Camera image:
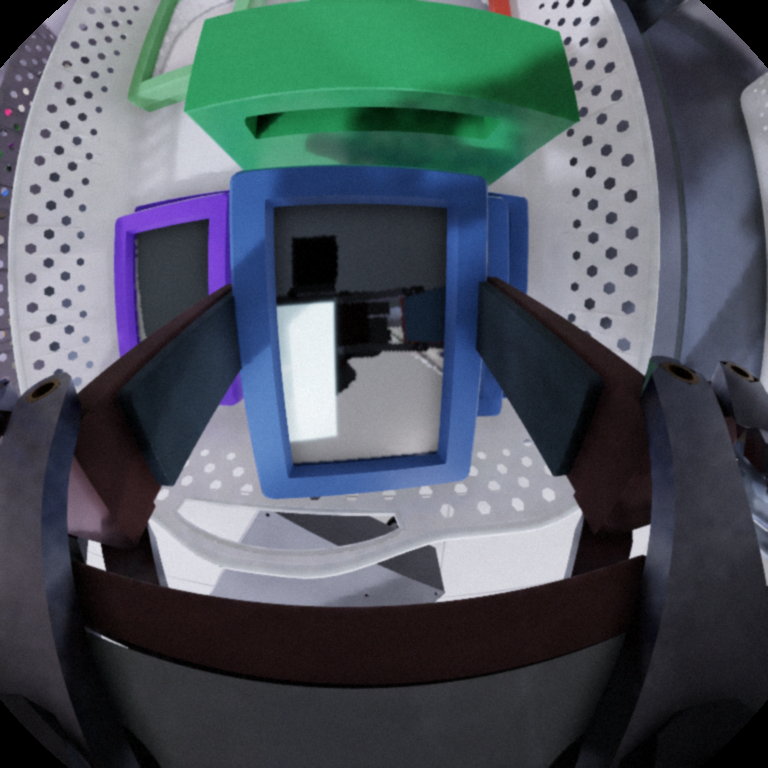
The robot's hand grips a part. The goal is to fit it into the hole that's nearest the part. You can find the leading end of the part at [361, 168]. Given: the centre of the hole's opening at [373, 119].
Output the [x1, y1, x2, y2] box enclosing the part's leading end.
[228, 169, 489, 183]
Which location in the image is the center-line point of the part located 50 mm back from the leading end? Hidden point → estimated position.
[363, 342]
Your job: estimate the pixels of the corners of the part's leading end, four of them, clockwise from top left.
[228, 169], [489, 173], [469, 183], [240, 181]
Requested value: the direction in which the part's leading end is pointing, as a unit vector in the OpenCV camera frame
[0.00, -0.94, -0.33]
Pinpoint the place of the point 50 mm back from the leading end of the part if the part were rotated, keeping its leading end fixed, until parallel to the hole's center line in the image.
[363, 344]
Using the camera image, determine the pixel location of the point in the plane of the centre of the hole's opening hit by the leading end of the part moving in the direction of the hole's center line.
[361, 119]
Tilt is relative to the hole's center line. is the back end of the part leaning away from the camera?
yes
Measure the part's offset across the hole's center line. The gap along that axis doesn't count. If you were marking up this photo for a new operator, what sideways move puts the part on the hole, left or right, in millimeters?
Right, 3 mm
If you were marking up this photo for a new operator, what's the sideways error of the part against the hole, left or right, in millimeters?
Left, 3 mm
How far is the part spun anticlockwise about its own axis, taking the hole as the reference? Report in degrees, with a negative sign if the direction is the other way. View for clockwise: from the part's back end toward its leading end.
-6
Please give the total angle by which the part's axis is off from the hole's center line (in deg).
4 deg
